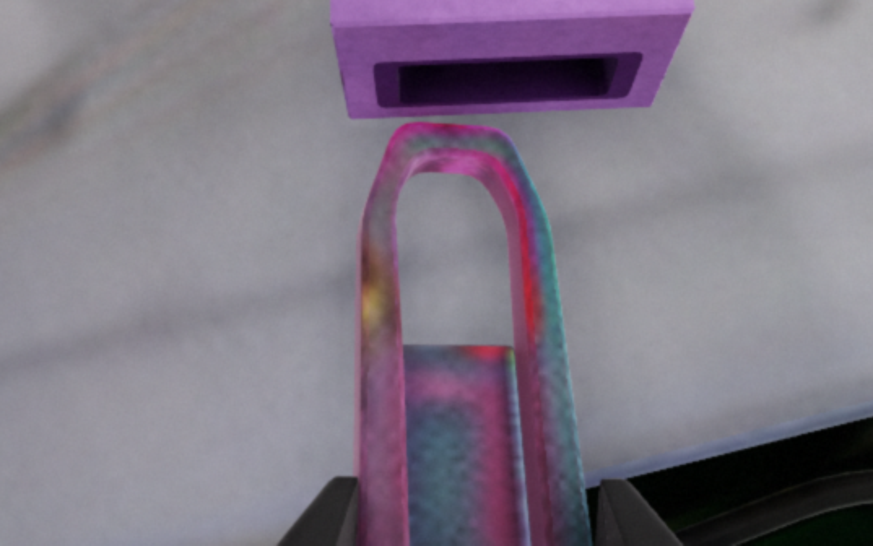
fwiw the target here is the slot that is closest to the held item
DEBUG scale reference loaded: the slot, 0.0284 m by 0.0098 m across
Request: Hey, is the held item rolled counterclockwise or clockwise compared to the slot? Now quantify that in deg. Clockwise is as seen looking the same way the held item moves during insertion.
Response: Clockwise, 13°
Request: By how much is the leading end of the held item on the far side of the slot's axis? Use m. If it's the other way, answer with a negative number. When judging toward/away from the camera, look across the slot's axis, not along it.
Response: 0.0116
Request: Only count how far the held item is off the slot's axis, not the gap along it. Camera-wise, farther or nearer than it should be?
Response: Farther
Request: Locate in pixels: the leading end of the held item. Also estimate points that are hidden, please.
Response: (447, 133)
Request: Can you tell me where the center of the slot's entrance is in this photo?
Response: (505, 81)
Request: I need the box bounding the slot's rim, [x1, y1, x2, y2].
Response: [396, 57, 620, 103]
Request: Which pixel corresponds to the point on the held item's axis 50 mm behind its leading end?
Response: (470, 507)
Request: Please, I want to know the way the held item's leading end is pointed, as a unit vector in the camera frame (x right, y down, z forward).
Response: [-0.05, -0.90, 0.43]
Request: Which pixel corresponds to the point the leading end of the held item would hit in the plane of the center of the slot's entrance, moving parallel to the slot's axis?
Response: (447, 126)
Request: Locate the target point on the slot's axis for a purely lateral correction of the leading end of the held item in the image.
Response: (506, 88)
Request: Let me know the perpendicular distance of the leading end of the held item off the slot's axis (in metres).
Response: 0.0143 m
